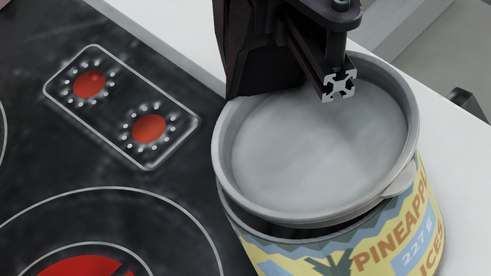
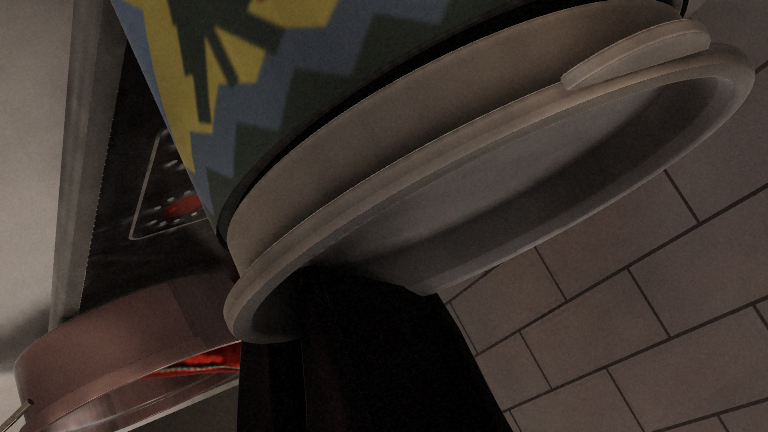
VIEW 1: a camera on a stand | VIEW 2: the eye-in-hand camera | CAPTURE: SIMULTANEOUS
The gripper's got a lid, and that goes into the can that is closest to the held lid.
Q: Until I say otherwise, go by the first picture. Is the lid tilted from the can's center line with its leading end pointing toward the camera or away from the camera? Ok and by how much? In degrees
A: Toward, 1 deg
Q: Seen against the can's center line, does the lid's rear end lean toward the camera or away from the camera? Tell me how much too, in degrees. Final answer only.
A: Away, 1 deg
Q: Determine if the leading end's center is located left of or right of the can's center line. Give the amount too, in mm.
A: Right, 3 mm
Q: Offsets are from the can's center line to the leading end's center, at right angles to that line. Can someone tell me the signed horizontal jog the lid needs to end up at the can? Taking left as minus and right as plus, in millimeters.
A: -3 mm
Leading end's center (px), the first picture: (320, 150)
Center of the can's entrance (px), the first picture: (311, 157)
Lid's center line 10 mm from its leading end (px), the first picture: (313, 130)
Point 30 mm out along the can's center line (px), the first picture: (285, 99)
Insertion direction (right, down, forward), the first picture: [0.28, 0.58, 0.76]
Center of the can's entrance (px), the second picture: (454, 137)
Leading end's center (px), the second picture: (455, 152)
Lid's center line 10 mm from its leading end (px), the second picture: (492, 225)
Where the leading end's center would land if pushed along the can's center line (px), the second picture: (445, 133)
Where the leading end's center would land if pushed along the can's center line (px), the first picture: (322, 155)
